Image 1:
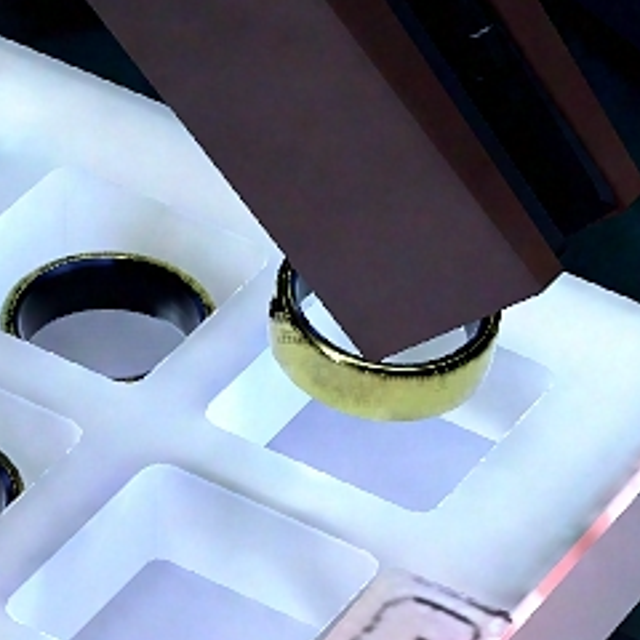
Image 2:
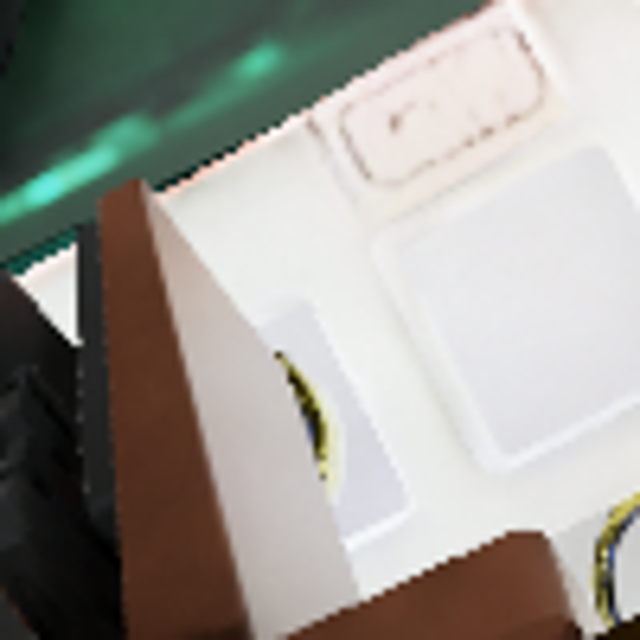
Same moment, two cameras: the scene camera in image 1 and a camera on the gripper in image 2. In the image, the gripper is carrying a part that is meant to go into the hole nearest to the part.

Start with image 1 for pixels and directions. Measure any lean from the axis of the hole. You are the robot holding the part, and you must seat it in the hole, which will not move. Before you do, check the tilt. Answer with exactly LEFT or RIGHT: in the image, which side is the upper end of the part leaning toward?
RIGHT
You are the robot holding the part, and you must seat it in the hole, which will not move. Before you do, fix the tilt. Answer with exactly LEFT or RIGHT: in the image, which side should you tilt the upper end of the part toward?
LEFT
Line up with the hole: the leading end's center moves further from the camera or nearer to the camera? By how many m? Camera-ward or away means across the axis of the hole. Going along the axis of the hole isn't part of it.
further, 0.0005 m
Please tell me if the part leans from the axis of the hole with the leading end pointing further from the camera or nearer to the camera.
further
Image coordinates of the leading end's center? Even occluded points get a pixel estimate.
[379, 345]
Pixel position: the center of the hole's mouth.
[382, 395]
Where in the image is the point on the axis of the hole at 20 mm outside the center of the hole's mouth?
[392, 245]
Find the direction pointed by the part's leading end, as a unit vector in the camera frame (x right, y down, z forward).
[-0.20, 0.71, 0.68]
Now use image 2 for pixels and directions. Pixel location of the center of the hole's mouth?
[245, 453]
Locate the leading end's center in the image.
[235, 457]
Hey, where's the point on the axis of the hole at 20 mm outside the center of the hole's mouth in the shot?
[189, 466]
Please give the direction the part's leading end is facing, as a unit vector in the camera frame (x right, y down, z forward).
[0.32, 0.12, 0.94]
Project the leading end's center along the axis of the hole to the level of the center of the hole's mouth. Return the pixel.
[253, 453]
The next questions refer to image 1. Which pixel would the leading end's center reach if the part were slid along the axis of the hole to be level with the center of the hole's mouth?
[375, 397]
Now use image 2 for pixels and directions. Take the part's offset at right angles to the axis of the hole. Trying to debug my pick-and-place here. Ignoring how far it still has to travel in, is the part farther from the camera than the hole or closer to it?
Closer
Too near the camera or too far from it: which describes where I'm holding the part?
Too near the camera.
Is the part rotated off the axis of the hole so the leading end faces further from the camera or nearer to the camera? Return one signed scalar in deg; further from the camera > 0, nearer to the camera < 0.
-1.5
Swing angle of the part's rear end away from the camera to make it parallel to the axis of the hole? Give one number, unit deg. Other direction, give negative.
-1.5
